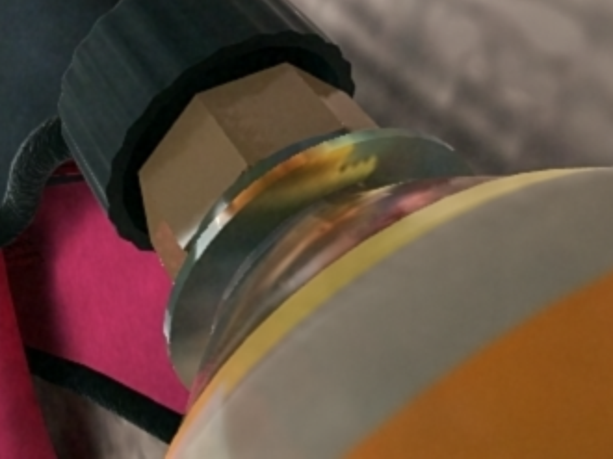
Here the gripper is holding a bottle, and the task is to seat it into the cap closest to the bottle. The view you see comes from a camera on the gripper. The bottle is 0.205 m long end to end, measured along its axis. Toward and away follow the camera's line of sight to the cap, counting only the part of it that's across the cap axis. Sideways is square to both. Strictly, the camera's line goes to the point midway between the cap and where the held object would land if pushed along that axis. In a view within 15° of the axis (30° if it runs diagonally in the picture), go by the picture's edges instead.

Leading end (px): x=249, y=167
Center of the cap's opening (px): x=237, y=149
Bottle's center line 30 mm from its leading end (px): x=412, y=390
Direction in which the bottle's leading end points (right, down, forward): [-0.41, -0.48, 0.78]
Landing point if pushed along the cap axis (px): x=237, y=151
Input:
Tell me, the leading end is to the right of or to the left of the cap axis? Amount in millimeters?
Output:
Left, 0.2 mm
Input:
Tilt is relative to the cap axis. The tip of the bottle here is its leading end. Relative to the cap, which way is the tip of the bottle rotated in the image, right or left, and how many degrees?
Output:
Right, 2 degrees
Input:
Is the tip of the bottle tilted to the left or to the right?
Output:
The tip is tilted to the right.
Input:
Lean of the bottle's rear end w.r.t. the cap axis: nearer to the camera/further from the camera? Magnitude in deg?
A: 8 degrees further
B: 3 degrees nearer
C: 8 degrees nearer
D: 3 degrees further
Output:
C
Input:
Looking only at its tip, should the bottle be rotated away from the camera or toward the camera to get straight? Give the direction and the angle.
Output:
Toward the camera, 8°
